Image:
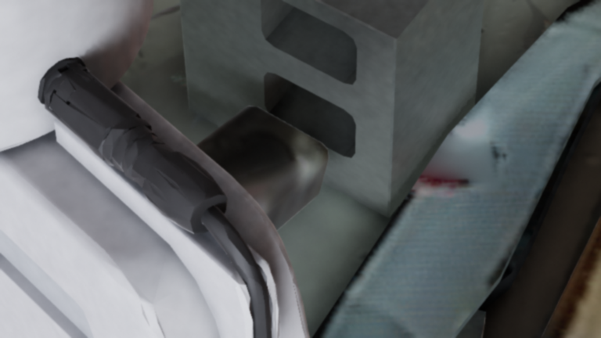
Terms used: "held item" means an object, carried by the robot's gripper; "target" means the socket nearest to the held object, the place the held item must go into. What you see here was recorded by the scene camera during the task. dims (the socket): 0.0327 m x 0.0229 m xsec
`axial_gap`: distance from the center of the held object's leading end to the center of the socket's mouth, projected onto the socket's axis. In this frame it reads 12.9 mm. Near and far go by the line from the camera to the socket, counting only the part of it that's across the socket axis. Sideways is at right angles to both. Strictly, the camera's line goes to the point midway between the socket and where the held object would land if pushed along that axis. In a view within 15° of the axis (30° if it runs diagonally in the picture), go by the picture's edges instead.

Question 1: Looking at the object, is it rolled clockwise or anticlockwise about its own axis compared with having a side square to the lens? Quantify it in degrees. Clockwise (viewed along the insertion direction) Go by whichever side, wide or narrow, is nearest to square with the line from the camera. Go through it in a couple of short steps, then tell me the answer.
Across its leading end, its midline runs from [243, 124] to [327, 172]
Square to the camera, that would run from [251, 110] to [318, 186]
So it's rolled about 26° anticlockwise
So: Anticlockwise, 26 degrees

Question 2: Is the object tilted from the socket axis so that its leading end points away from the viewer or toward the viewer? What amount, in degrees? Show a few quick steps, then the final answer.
Leading end at [285, 148]
10 mm back along its center line: [266, 164]
If it were straight, that would be at [265, 171]
The difference has a component of 4.4 px toward the viewer
At about 1.62 px/mm, that's 4.4 / 1.62 = 2.7 mm
Its tail end leans asin(2.7 / 10) = 16° that way, so its leading end points away from the viewer
So: Away, 16 degrees

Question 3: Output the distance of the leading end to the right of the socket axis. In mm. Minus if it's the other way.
0.9

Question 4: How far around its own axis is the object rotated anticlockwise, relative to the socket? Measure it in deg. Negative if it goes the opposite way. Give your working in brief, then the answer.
Across its leading end, its midline runs from [243, 124] to [327, 172]
Matched to the socket, that would run from [243, 126] to [327, 170]
So it's rolled about 3° clockwise
So: -3

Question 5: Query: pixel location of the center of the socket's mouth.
[309, 114]

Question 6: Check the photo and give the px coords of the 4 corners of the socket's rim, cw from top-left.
[263, 66], [355, 115], [355, 162], [265, 114]

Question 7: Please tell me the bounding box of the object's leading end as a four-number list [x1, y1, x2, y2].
[237, 98, 334, 198]

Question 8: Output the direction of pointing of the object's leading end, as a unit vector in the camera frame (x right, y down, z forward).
[0.53, -0.48, 0.70]

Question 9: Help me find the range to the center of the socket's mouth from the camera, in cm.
63.1 cm

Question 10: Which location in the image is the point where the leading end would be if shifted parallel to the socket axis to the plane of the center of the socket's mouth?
[309, 119]
